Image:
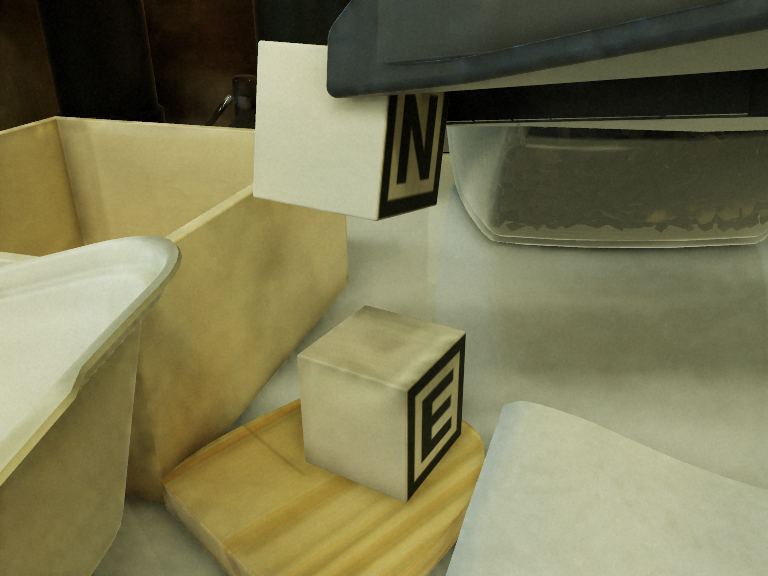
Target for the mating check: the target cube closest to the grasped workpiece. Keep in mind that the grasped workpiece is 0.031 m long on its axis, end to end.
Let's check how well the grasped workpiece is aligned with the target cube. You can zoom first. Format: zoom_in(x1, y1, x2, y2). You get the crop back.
zoom_in(150, 0, 560, 410)
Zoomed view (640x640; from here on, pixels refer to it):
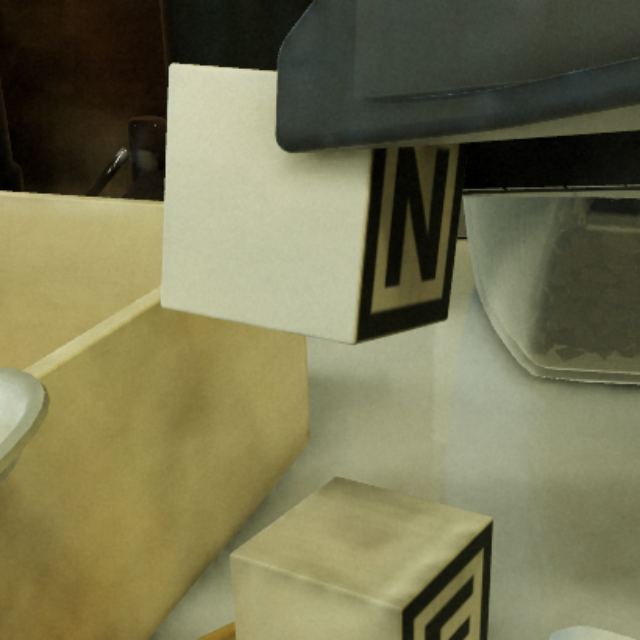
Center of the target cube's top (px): (364, 533)
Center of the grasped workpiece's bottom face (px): (309, 315)
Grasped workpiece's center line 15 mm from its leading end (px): (319, 204)
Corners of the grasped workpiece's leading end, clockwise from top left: (158, 308), (275, 290), (448, 322), (354, 347)
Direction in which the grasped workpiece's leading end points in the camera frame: [-0.10, 0.95, 0.29]
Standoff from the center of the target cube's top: 0.0332 m
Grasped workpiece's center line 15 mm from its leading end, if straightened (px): (306, 207)
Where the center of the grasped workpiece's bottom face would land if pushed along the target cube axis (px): (316, 523)
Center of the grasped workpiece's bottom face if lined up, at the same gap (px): (363, 322)

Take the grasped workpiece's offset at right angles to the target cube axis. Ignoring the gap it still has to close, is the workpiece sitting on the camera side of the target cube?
No

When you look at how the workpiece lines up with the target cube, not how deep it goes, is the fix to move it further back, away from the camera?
No

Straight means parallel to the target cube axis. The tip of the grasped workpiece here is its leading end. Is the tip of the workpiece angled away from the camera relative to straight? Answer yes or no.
no

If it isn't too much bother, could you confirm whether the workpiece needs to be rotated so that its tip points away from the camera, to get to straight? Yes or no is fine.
Yes

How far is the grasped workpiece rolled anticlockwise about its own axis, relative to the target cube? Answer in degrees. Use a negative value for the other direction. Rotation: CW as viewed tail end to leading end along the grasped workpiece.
3

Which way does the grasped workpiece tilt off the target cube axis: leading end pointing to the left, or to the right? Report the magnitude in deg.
6 degrees left

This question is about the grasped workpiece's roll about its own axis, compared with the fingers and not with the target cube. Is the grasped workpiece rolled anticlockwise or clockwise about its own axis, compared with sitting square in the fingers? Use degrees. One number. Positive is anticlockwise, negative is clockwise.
-1

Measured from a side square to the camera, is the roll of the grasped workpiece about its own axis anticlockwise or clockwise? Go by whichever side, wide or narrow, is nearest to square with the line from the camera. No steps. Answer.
Clockwise
